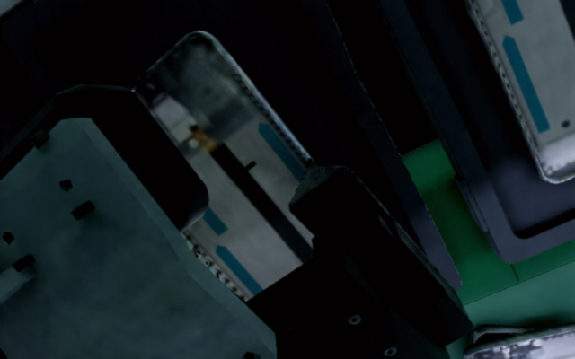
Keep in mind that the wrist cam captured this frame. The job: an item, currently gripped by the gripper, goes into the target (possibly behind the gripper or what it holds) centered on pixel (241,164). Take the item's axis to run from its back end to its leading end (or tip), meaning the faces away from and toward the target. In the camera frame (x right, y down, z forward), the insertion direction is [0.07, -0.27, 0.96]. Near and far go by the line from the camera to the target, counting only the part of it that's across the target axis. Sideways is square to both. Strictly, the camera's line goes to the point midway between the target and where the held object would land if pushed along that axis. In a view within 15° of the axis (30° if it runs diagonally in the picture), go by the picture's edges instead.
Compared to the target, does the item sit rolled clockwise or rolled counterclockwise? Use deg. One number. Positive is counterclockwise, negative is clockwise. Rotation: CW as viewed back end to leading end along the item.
10
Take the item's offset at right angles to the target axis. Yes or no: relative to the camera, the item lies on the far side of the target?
Yes
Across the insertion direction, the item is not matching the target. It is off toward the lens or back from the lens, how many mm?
Back from the lens, 7.1 mm.
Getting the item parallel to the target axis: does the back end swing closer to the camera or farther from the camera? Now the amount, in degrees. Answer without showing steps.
4° closer
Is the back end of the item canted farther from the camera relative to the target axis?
yes
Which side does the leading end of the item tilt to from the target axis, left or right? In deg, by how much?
0°
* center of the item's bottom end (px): (260, 216)
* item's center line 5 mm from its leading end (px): (259, 220)
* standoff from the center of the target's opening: 3.87 cm
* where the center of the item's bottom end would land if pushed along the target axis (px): (269, 192)
